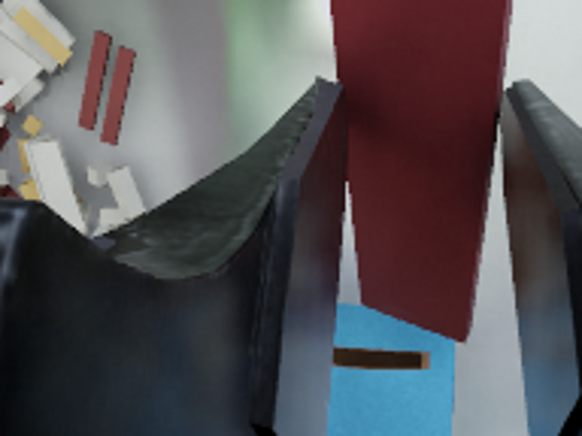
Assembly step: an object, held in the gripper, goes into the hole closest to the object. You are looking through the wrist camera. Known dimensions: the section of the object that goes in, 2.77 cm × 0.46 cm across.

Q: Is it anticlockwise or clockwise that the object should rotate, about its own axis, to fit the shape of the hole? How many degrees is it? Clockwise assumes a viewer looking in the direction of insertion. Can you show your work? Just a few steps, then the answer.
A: Across its leading end, its midline runs from [364, 299] to [467, 337]
Matched to the hole, that would run from [359, 315] to [471, 320]
So it's rolled about 20° clockwise
So: 20° anticlockwise

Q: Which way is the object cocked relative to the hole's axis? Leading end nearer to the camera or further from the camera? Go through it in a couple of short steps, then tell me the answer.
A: If it were straight, the object would be seen about 33° from end-on
It's seen about 26° from end-on
Its rear end leans 33 - 26 = 7° nearer to the camera, so its leading end points further from the camera
So: further

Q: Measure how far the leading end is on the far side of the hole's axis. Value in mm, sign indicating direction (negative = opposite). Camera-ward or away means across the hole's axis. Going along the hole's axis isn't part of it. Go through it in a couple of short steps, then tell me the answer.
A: Leading end at [415, 318], hole at [368, 358]
Gap along the axis ≈ 27.7 mm
Pushed straight in, it lands at [415, 372]
Its miss has a component of 15.3 px nearer to the camera
Scale that way ≈ 3.12 px/mm
Offset = 15.3 / 3.12 = 4.9 mm
So: -4.9

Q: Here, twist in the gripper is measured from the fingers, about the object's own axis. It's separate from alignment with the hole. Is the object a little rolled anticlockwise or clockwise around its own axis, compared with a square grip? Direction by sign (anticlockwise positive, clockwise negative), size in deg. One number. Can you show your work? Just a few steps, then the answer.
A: Across its leading end, its midline runs from [364, 299] to [467, 337]
Square in the fingers, that would run from [359, 318] to [471, 317]
So it's rolled about 24° clockwise
So: -24
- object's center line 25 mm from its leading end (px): [415, 270]
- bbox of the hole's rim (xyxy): [313, 346, 422, 368]
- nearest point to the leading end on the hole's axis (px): [363, 303]
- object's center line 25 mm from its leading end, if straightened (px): [415, 258]
